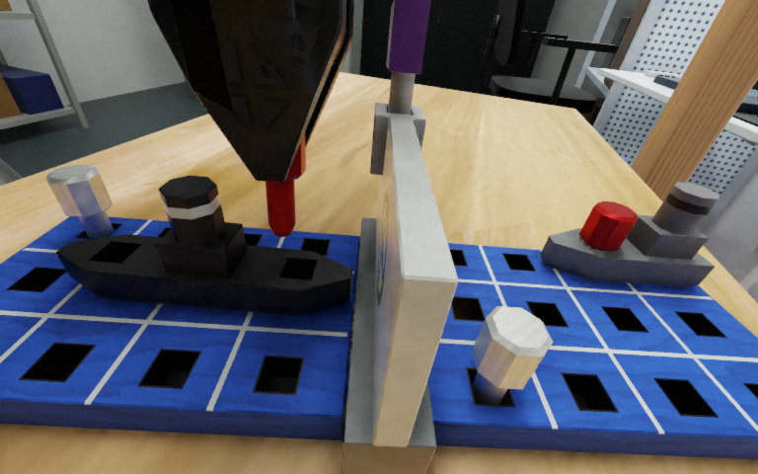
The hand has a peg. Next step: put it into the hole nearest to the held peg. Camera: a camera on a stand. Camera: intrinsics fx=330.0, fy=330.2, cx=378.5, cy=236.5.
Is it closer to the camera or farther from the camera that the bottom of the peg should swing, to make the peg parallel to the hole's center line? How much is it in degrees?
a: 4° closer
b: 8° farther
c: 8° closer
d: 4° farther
b
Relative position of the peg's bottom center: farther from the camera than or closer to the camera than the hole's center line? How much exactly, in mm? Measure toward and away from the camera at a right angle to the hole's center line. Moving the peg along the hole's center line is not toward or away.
7.2 mm farther
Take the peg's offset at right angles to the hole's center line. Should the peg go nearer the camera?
Yes
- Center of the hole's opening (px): [298, 268]
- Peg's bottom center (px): [282, 233]
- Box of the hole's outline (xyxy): [278, 257, 317, 280]
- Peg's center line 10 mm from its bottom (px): [280, 195]
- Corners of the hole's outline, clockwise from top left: [287, 257], [317, 259], [311, 280], [278, 277]
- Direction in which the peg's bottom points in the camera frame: [-0.08, 0.89, 0.45]
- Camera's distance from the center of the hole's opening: 8.3 cm
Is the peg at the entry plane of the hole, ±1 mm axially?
No
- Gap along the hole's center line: 5.6 mm
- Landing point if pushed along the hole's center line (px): [284, 251]
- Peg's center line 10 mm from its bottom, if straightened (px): [279, 198]
